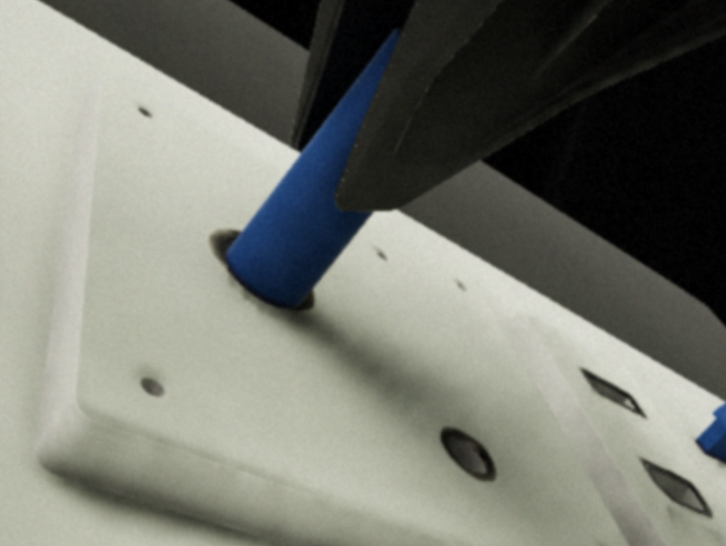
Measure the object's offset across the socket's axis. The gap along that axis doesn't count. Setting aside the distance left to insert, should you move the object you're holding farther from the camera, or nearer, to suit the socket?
Farther
